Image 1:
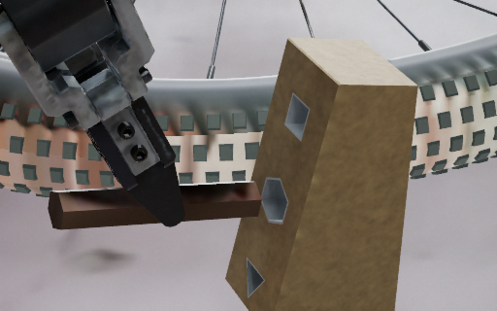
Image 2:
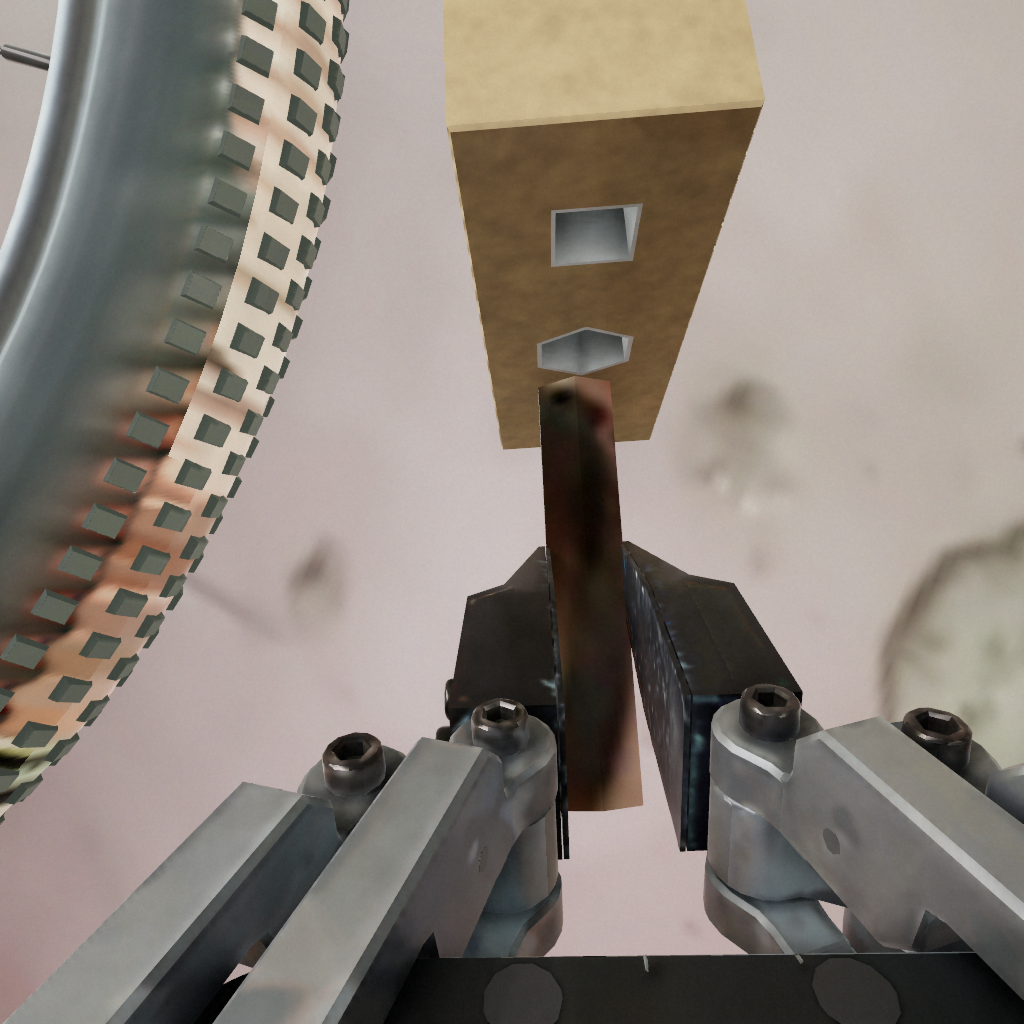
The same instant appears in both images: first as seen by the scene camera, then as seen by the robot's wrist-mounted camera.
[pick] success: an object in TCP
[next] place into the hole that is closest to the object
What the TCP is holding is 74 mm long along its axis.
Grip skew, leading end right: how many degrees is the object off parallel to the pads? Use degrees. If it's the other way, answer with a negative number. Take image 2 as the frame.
-2
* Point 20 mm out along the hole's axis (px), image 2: [592, 448]
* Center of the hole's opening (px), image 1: [274, 200]
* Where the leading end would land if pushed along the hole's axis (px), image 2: [570, 354]
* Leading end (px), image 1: [251, 198]

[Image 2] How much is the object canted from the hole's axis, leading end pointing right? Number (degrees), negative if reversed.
-1
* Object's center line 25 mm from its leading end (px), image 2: [586, 518]
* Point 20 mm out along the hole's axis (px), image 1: [225, 202]
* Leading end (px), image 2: [573, 392]
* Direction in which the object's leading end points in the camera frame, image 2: [-0.07, -0.96, 0.26]
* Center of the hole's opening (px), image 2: [584, 352]
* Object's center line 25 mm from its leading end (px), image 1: [189, 203]

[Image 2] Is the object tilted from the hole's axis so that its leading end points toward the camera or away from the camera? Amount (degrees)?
Toward, 2°

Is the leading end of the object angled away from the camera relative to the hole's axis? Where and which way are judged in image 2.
No
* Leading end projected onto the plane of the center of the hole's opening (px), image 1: [270, 197]

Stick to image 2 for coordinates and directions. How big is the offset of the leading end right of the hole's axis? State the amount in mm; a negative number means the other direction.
-3
